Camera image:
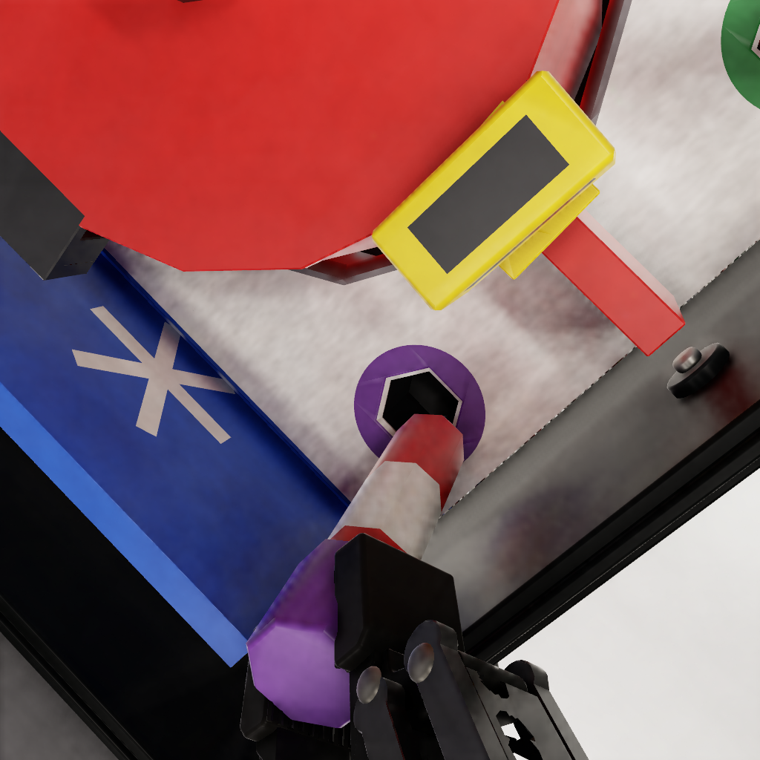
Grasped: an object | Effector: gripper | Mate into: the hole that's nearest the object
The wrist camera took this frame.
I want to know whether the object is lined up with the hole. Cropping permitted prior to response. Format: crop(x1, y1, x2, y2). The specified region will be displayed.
crop(320, 360, 570, 610)
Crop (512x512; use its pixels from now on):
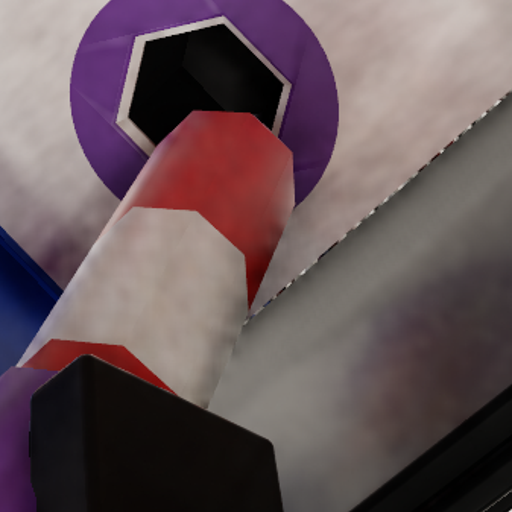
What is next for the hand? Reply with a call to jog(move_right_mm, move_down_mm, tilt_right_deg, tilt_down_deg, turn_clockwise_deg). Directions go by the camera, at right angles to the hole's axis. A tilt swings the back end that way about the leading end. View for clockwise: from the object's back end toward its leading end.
jog(-5.6, -3.4, 0, -8, 0)
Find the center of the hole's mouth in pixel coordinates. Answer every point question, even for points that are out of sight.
[200, 105]
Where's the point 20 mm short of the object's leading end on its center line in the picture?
[201, 220]
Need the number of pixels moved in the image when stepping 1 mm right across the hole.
8.2
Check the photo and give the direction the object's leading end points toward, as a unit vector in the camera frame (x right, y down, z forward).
[0.30, -0.37, 0.88]
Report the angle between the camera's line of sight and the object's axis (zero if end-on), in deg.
29°
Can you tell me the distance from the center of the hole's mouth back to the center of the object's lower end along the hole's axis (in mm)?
1 mm
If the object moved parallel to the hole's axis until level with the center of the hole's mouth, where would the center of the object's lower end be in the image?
[246, 137]
